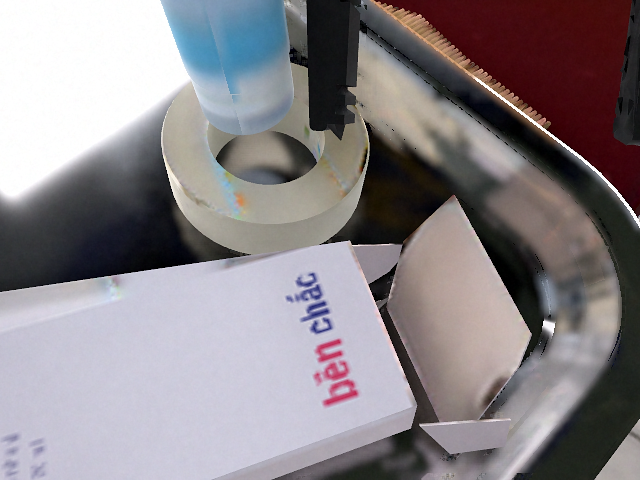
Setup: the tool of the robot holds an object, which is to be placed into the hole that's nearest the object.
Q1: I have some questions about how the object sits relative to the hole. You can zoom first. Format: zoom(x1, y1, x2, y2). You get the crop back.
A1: zoom(50, 0, 360, 310)
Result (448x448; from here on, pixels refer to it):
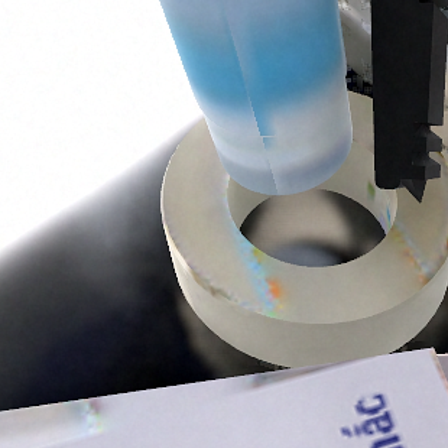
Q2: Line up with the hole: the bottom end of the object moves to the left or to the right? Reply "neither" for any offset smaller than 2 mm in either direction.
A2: Right
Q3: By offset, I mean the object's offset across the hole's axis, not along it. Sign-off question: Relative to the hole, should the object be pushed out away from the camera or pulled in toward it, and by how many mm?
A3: In toward the camera, 5.8 mm
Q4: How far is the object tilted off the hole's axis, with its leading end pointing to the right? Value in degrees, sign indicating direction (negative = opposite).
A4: 6.6
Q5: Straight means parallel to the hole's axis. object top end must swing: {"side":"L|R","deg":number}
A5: {"side":"R","deg":6.6}
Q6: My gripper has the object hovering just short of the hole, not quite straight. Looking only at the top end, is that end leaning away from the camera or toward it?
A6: Toward the camera.
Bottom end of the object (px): (285, 138)
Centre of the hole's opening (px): (312, 196)
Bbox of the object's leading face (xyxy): [218, 85, 352, 195]
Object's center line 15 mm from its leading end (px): (269, 74)
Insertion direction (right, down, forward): [-0.06, 0.45, 0.89]
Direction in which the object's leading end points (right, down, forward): [0.05, 0.41, 0.91]
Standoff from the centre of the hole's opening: 7.2 mm
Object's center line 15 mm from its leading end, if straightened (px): (281, 70)
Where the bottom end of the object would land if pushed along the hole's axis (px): (287, 167)
